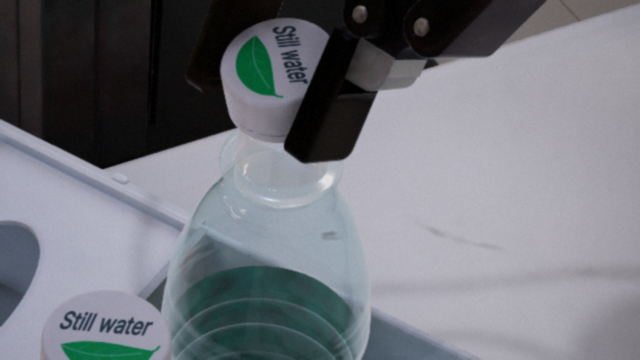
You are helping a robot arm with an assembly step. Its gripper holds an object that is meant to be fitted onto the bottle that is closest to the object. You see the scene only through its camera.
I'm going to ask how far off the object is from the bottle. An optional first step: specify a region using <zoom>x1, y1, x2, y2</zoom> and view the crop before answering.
<zoom>220, 60, 380, 220</zoom>
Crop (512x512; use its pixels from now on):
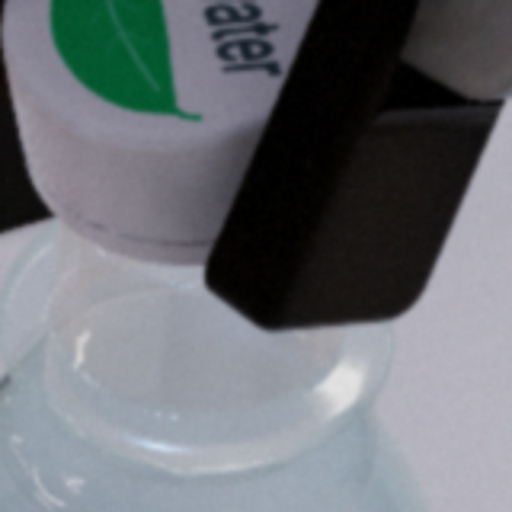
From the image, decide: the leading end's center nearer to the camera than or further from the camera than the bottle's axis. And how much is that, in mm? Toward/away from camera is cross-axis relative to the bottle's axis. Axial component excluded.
further, 1.8 mm
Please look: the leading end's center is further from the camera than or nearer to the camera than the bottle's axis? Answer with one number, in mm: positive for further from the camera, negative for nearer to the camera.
1.8
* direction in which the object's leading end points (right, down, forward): [0.14, 0.61, 0.78]
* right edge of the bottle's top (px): (358,206)
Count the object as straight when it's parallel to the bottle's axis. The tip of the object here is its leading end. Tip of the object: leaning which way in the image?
Right
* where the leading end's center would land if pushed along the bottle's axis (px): (208,177)
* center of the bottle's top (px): (209,191)
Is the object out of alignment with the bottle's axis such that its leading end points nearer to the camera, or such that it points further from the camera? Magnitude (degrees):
further, 9 degrees
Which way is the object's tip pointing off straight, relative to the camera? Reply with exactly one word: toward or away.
away
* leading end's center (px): (214,118)
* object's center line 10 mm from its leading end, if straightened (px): (222,30)
